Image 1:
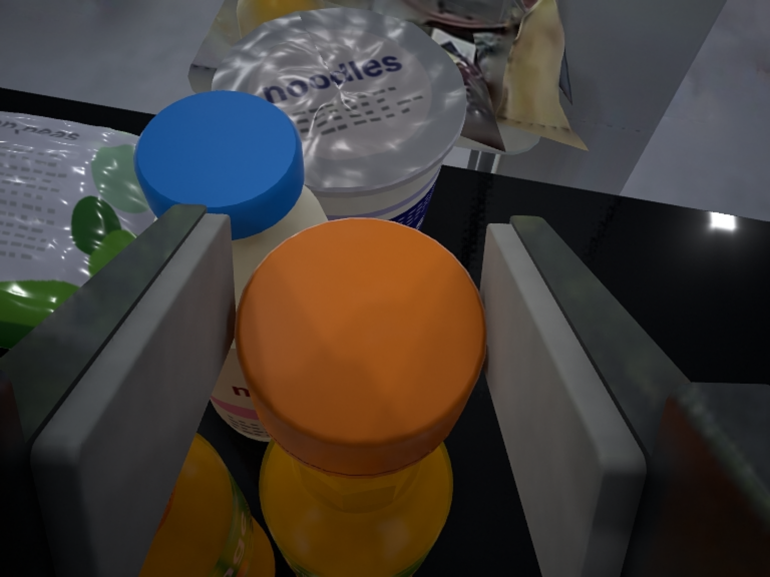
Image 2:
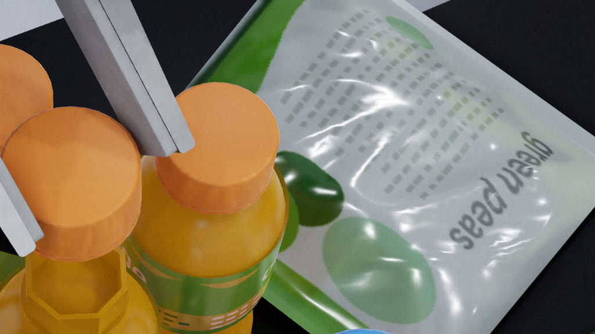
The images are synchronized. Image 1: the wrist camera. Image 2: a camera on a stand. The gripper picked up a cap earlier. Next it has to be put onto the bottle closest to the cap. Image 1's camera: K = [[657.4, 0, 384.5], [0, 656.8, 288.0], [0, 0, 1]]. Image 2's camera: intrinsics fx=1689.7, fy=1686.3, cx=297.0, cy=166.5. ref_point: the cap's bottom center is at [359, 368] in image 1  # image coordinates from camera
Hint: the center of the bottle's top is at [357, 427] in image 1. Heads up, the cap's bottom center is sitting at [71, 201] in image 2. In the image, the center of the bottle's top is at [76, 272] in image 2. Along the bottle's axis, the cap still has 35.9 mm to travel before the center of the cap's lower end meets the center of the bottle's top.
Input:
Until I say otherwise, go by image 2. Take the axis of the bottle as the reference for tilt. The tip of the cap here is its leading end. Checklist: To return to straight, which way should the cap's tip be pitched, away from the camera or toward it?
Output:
The tip should be pitched 2° away from the camera.
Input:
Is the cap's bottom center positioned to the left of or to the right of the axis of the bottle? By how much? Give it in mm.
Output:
2.0 mm left
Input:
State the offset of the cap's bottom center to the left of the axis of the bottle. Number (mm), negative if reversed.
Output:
2.0
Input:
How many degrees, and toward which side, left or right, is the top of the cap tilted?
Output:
3 degrees, left
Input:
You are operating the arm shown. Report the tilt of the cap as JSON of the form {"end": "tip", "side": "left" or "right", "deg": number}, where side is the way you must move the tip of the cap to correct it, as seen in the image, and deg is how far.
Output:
{"end": "tip", "side": "left", "deg": 3}
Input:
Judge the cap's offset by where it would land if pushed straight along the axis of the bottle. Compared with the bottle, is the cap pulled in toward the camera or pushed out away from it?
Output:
Pushed out
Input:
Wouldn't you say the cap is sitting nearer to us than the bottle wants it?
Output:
No
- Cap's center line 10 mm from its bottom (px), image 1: [361, 343]
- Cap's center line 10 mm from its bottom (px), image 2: [70, 180]
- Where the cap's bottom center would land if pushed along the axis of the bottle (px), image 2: [68, 263]
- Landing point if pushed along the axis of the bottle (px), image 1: [357, 442]
